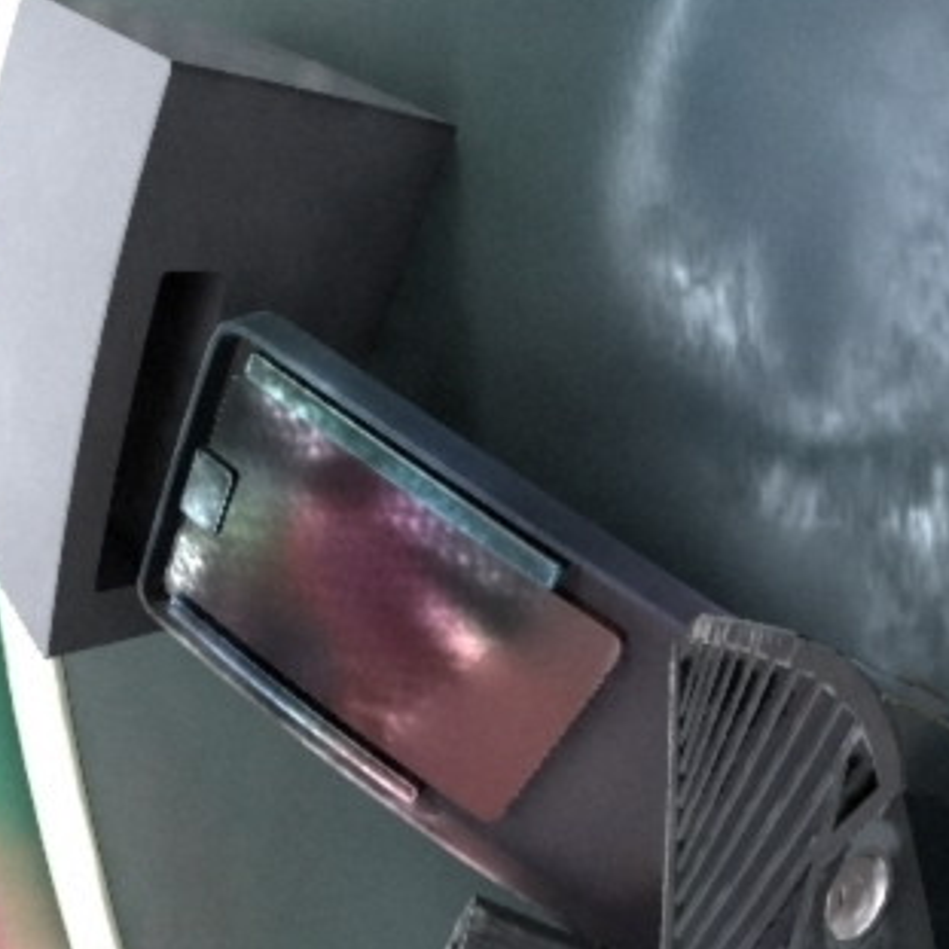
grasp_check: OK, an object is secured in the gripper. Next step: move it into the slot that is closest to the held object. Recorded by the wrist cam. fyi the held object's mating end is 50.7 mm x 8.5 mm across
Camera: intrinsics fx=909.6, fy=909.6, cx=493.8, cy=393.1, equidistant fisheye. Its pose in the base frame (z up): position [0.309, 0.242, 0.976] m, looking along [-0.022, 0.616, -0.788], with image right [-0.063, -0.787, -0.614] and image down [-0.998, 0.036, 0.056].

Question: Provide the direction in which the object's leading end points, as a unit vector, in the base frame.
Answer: [0.58, 0.77, 0.28]
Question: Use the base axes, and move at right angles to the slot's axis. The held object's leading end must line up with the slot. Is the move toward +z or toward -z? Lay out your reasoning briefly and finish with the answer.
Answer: Move to the right ≈ -1.9 mm, along [0.61, -0.38, -0.70]
Move further from the camera ≈ 0.1 mm, along [-0.59, 0.37, -0.72]
z: -1.9 × -0.7 + 0.1 × -0.72 = 1.3 mm
Answer: +z
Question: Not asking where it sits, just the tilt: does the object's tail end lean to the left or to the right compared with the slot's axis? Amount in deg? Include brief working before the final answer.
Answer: Leading end at [187, 460]
50 mm back along its center line: [484, 685]
If it were straight, that would be at [430, 710]
The difference has a component of 58.9 px to the right
At about 8.61 px/mm, that's 58.9 / 8.61 = 6.8 mm
Its tail end leans asin(6.8 / 50) = 8° that way, so its leading end points to the left
Answer: Right, 8°
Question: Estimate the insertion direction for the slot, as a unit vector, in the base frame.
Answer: [0.53, 0.85, 0.00]
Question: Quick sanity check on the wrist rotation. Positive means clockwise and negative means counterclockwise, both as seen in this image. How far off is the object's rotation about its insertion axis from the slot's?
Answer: -2°
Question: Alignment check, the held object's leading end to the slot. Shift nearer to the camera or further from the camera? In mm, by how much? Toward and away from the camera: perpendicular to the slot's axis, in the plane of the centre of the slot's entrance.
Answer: Further, 0.1 mm
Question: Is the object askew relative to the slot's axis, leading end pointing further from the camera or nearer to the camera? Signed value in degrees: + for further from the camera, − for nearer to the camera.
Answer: -15
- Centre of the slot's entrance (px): [154, 444]
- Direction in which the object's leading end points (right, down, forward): [-0.81, -0.53, 0.24]
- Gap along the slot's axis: 6.8 mm
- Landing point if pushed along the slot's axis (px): [163, 434]
